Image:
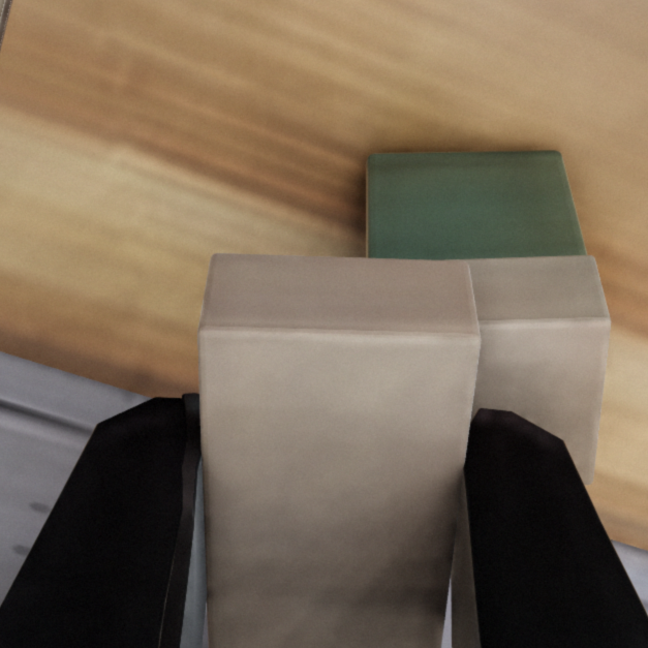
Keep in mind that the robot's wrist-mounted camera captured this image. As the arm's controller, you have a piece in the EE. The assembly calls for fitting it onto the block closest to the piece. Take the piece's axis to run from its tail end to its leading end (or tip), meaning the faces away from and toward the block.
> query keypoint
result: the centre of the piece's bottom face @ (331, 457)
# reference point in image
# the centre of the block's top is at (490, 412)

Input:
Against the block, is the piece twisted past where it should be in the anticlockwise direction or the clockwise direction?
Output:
clockwise
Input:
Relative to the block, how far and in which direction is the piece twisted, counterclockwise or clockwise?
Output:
It's twisted 5° clockwise.
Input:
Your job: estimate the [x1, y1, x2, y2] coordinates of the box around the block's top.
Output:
[372, 319, 615, 493]
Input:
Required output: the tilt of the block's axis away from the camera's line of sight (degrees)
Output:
44
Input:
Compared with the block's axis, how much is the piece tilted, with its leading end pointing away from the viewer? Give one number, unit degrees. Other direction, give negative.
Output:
4
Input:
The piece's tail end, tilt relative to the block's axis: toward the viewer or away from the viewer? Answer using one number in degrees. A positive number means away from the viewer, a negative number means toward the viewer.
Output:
-4
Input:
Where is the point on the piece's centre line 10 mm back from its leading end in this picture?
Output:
(330, 516)
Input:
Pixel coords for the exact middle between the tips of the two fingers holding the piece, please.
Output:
(332, 464)
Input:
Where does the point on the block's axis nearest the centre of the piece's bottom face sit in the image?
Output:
(496, 463)
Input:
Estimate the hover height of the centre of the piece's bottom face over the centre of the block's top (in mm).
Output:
9
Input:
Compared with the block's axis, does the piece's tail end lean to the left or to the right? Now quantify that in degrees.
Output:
1° right
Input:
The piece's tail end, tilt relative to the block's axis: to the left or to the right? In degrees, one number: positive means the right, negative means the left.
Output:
1
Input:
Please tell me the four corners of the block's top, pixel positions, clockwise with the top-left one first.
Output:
(372, 326), (615, 319), (595, 488), (380, 493)
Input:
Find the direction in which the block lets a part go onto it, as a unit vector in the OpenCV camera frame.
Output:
[0.00, -0.62, 0.79]
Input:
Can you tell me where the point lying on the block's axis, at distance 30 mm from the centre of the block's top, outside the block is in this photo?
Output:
(513, 602)
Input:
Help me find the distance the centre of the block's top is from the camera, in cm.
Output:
15.5 cm
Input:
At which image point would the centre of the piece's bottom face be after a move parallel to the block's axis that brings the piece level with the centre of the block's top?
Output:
(332, 406)
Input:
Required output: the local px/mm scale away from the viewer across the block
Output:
5.6
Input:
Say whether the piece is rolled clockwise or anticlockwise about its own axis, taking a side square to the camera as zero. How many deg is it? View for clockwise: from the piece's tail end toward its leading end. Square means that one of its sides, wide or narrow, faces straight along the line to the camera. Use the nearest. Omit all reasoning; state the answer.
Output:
1° clockwise
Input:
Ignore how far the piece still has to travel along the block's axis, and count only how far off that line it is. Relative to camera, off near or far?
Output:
Near
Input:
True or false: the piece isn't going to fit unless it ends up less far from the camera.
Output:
False
